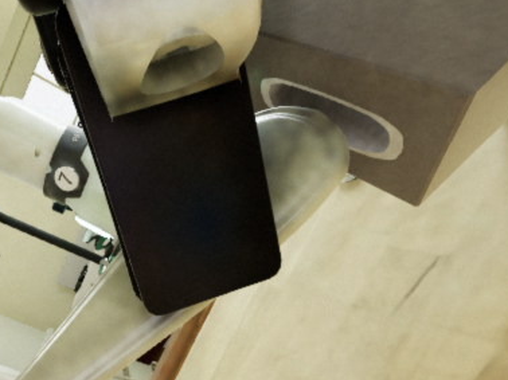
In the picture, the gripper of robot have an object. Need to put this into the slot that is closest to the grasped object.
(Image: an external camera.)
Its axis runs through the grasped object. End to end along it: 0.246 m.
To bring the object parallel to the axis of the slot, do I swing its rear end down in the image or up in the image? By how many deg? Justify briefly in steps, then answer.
Leading end at (317, 118)
50 mm back along its center line: (118, 318)
If it were straight, that would be at (117, 317)
The difference has a component of 2.2 px down in the image
At about 5.55 px/mm, that's 2.2 / 5.55 = 0.4 mm
Its rear end leans asin(0.4 / 50) = 0° that way
Answer: 0°
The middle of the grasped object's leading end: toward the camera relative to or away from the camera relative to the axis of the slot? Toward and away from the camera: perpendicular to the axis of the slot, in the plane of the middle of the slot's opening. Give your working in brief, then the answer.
Leading end at (317, 118), slot at (322, 116)
Gap along the axis ≈ 5.8 mm
Pushed straight in, it lands at (341, 94)
Its miss has a component of 28.7 px toward the camera
Scale that way ≈ 3.76 px/mm
Offset = 28.7 / 3.76 = 7.6 mm
Answer: Toward
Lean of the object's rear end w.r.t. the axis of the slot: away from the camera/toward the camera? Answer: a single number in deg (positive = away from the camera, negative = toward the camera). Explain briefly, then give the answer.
If it were straight, the object would be seen about 57° from end-on
It's seen about 58° from end-on
Its rear end leans 58 - 57 = 1° away from the camera, so its leading end points toward the camera
Answer: 1
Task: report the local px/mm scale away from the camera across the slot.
3.3
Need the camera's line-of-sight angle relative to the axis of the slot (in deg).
57
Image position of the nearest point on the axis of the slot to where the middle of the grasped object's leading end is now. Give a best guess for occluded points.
(301, 137)
